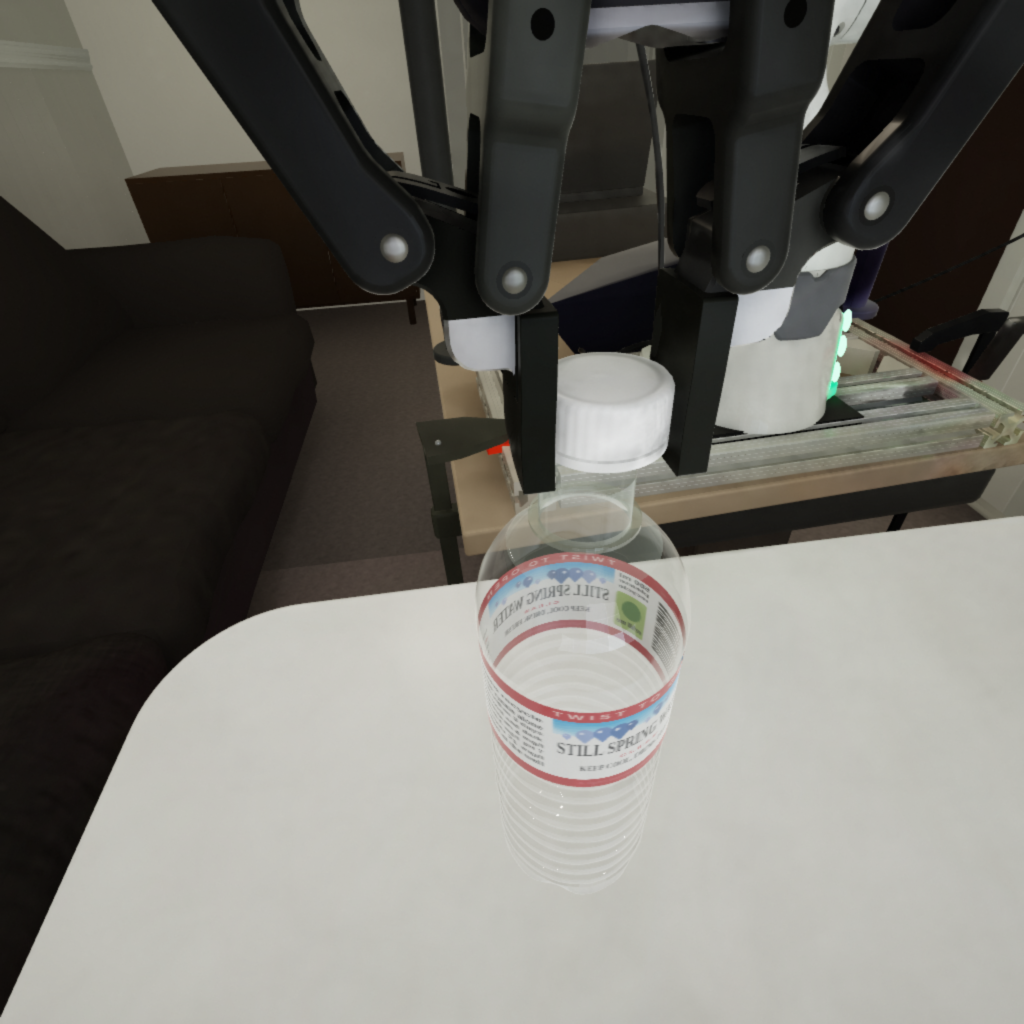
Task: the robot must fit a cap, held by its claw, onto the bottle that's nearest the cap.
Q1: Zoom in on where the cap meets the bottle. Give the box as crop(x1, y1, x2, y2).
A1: crop(420, 320, 790, 690)
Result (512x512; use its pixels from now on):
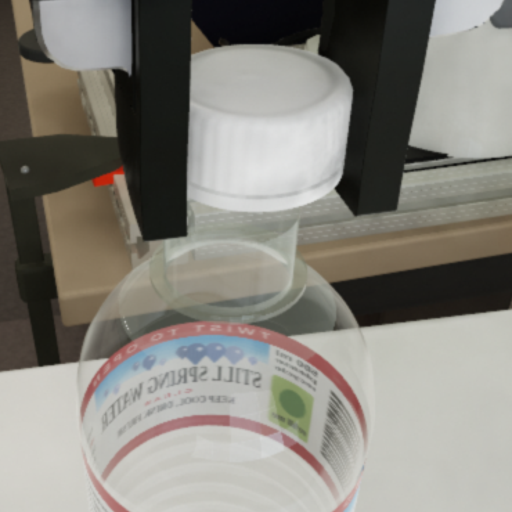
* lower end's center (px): (251, 162)
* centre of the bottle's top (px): (227, 265)
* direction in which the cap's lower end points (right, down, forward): [0.04, 0.78, 0.62]
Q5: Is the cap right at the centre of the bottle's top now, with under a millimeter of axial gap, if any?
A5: no
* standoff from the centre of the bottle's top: 26.4 mm
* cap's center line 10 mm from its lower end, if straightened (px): (255, 105)
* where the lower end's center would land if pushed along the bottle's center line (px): (243, 289)
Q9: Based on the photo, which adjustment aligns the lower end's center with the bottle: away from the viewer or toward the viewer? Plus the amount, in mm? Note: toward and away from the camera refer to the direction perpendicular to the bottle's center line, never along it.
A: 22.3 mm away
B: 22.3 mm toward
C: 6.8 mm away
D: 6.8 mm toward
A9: C
